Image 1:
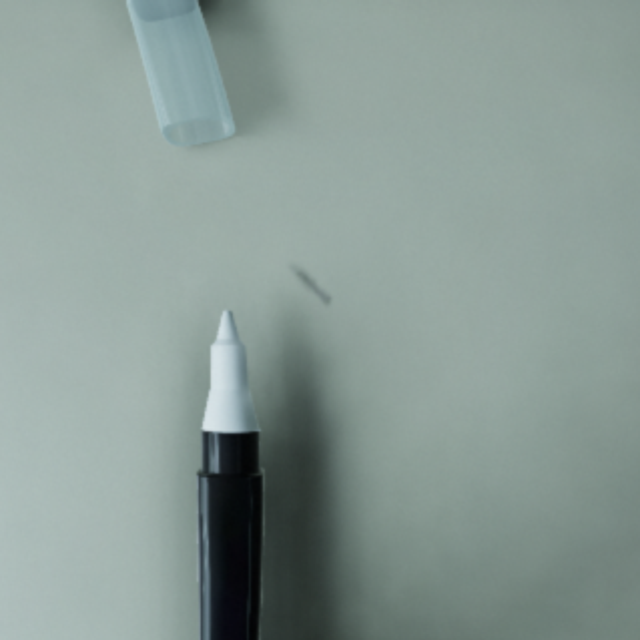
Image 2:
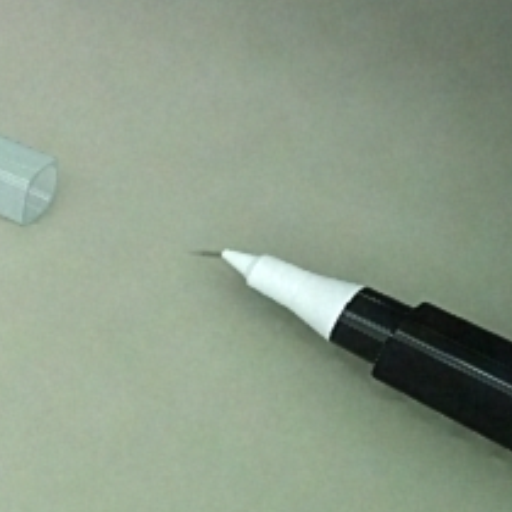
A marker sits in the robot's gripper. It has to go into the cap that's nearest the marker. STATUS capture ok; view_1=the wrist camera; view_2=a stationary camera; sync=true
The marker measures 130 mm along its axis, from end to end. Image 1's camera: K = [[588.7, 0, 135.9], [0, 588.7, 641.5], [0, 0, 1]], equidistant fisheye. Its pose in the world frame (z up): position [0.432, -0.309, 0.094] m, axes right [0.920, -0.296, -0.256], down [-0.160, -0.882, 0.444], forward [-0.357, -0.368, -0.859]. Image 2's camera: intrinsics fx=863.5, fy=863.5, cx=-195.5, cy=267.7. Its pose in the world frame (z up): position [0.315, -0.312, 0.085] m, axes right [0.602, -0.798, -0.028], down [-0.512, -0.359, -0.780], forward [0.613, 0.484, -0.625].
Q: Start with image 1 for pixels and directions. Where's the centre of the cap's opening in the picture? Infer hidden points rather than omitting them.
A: x=199, y=131
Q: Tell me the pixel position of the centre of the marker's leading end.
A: x=227, y=308
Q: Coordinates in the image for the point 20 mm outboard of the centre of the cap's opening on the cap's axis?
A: x=226, y=250
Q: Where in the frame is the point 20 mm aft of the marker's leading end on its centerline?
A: x=230, y=447
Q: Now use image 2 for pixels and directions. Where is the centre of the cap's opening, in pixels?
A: x=41, y=192
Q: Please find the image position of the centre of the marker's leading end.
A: x=222, y=251
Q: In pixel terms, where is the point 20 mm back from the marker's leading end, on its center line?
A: x=368, y=324
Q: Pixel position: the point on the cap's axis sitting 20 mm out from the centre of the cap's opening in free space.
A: x=157, y=242
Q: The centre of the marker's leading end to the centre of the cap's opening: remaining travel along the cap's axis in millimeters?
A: 29.2 mm
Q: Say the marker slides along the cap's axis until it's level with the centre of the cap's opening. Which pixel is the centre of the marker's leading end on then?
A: x=40, y=176
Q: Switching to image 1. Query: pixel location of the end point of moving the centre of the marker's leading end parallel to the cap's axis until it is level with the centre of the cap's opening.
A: x=186, y=124
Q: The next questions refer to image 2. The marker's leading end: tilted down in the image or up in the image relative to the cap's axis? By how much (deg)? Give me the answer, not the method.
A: 4° up
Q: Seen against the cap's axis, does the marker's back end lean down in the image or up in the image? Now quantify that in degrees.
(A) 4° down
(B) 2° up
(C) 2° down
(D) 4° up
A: A
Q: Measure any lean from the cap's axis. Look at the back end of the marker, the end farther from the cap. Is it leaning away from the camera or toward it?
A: Toward it
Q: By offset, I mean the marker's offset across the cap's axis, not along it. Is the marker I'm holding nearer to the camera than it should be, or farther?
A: It's nearer than it should be.
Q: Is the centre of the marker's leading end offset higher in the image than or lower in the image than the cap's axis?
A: higher
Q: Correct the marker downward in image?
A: Yes
